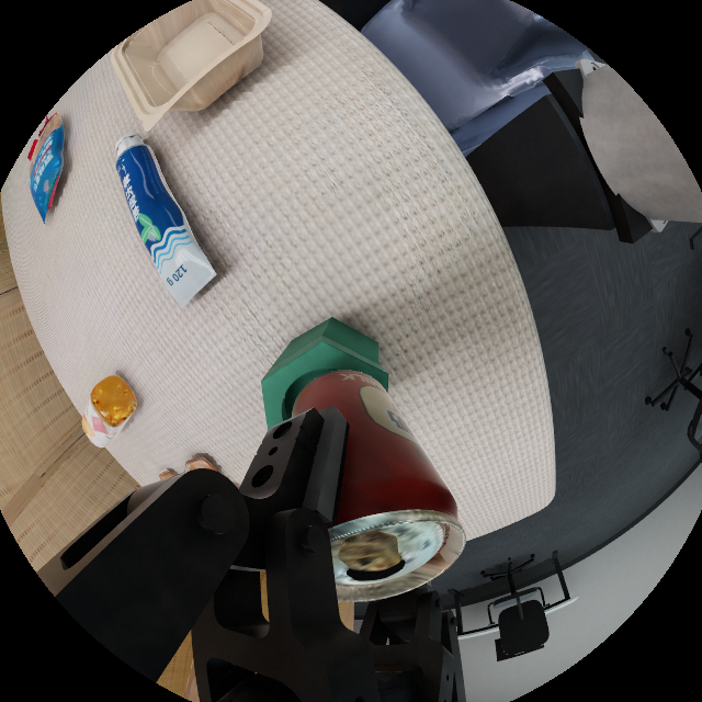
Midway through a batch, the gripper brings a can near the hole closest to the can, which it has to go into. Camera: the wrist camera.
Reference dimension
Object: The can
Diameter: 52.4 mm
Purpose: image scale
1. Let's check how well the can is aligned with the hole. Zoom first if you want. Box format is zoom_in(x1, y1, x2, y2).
zoom_in(130, 290, 520, 680)
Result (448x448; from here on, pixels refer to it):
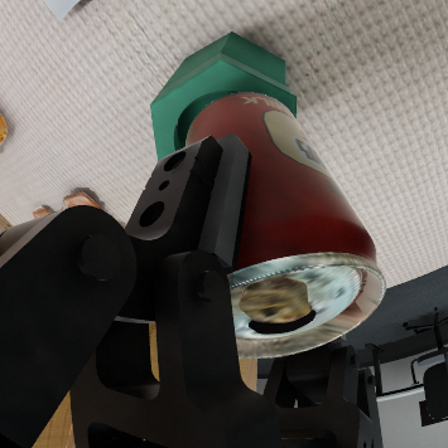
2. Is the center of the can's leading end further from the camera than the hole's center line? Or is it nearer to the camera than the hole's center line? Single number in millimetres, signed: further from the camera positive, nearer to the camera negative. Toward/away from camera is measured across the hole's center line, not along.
-4.9
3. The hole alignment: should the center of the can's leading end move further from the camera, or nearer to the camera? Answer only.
Further
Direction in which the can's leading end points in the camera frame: [-0.14, -0.27, 0.95]
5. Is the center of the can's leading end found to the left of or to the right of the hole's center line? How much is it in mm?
Right, 8.3 mm
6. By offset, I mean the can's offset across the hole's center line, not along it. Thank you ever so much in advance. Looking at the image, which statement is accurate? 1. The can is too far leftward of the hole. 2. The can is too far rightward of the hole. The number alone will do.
2
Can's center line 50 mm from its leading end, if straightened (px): [258, 209]
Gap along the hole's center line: 18.9 mm
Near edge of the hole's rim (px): [218, 91]
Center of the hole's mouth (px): [225, 141]
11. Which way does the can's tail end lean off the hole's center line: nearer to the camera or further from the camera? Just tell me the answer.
Further
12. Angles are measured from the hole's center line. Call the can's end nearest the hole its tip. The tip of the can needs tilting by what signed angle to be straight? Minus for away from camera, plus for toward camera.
-6°
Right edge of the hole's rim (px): [277, 133]
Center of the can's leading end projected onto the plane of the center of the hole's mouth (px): [240, 130]
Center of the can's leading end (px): [243, 145]
